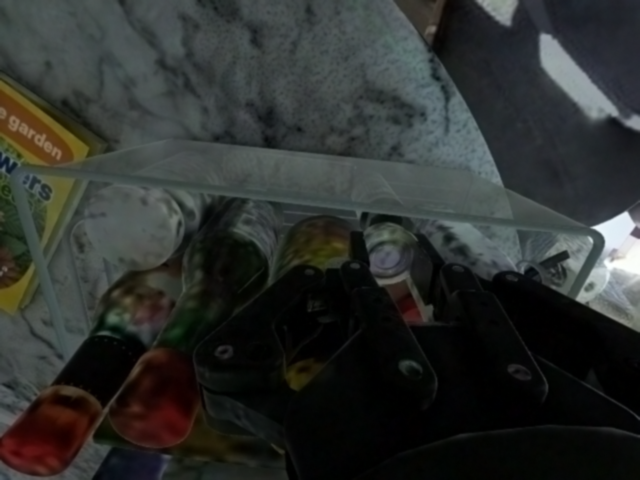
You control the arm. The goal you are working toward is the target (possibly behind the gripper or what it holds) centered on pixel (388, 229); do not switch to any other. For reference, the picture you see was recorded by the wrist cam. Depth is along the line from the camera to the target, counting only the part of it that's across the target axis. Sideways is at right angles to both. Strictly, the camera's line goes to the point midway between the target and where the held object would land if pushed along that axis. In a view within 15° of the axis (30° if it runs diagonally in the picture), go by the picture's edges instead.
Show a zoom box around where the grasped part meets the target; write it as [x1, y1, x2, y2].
[330, 170, 440, 280]
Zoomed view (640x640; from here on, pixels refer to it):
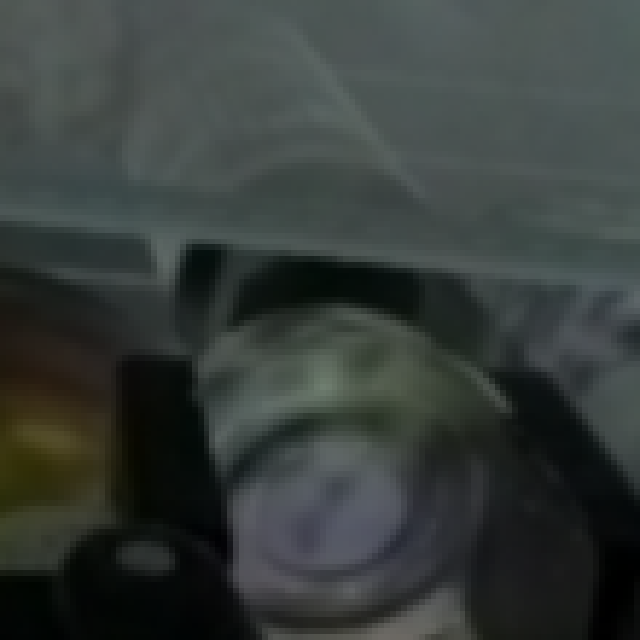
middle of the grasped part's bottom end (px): (310, 434)
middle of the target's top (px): (339, 343)
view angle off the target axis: 26 degrees
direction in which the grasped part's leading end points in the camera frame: [0.02, -0.54, 0.84]
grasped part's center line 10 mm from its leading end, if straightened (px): (331, 483)
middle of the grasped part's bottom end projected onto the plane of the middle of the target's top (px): (297, 404)
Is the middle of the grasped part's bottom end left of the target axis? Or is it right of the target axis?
left
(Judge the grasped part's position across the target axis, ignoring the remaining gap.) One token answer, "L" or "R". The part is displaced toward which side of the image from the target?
L
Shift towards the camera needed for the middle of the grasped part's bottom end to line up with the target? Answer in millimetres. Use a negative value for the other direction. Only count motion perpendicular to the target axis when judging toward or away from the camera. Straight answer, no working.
+4.2
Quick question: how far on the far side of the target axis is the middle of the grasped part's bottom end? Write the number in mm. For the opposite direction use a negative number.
+4.2
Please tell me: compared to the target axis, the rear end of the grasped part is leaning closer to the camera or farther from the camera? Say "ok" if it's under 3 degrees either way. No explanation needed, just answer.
farther
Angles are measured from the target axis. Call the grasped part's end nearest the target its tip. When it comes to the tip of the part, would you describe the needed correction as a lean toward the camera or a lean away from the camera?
Away
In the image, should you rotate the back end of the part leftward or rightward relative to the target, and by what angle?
Rightward, 5°
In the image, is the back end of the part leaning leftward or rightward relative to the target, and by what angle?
Leftward, 5°
